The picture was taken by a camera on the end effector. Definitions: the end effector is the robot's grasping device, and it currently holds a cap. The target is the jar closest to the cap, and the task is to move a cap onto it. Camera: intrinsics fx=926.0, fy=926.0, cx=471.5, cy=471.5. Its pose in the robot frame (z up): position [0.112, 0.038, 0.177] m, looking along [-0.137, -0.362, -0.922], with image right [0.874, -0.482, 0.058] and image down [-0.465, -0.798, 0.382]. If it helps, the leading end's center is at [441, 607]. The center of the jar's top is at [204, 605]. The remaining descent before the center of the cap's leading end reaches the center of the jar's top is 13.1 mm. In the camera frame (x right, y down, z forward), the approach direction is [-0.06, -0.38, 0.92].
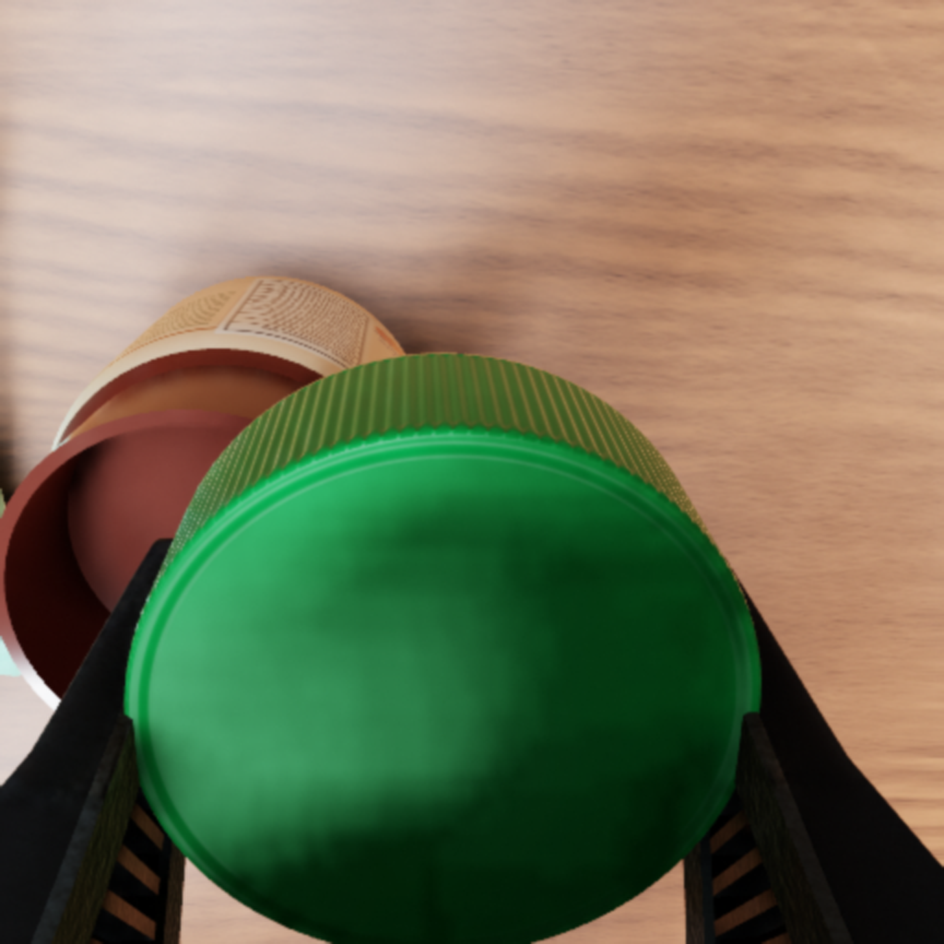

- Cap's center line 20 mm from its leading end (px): [448, 703]
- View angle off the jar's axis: 33°
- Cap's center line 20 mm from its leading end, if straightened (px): [447, 703]
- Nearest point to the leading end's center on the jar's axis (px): [183, 657]
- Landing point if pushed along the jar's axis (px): [439, 559]
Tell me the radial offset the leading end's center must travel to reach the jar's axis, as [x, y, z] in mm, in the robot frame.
[-32.2, 10.6, 0.0]
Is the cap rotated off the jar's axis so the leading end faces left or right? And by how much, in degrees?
0°
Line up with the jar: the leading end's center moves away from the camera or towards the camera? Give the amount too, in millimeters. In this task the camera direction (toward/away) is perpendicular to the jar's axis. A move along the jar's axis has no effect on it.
Away, 13.4 mm
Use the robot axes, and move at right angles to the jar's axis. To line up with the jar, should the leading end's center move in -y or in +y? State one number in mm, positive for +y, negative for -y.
10.6
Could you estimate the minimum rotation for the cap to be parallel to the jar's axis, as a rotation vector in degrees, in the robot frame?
[0, 0, 0]
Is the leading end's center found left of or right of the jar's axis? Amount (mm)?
Right, 31.2 mm
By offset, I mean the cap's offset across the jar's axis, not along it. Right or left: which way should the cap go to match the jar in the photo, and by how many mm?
Left, 31.2 mm
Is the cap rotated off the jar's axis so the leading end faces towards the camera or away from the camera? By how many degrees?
0°
